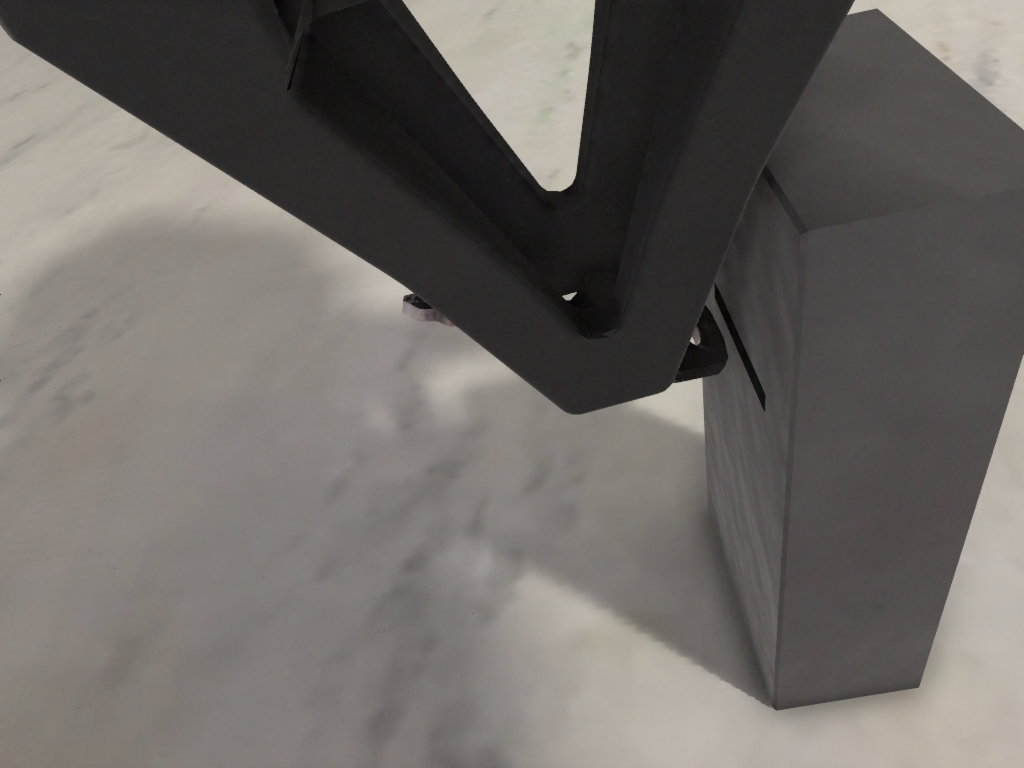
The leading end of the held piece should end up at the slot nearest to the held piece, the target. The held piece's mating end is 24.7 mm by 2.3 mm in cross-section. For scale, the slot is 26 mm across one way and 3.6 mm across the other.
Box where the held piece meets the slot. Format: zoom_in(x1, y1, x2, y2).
zoom_in(270, 40, 880, 650)
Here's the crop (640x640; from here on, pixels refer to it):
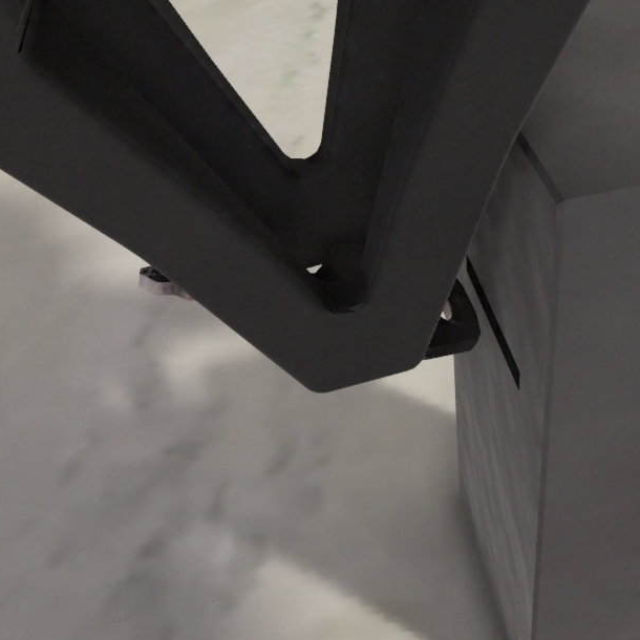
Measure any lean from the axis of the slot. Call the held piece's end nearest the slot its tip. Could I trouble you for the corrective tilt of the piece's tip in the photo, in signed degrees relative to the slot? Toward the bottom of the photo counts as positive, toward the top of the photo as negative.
-15°
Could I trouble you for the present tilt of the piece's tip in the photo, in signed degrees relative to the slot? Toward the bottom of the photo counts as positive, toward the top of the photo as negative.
+15°
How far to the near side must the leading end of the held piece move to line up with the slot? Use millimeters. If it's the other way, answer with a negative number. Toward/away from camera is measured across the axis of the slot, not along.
1.7
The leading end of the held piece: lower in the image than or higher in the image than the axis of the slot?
higher
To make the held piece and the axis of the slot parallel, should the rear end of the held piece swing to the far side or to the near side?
far side
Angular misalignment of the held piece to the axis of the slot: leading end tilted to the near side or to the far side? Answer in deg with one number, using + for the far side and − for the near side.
15
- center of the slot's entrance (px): x=490, y=316
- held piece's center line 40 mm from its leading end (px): x=183, y=280
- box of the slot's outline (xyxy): [466, 251, 519, 391]
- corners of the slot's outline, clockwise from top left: x=466, y=251, x=519, y=371, x=519, y=391, x=466, y=270
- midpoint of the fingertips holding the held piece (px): x=348, y=310
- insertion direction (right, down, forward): [0.98, -0.19, -0.07]
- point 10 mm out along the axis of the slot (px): x=418, y=330
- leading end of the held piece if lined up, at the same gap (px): x=473, y=320
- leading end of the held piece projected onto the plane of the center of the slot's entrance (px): x=485, y=302
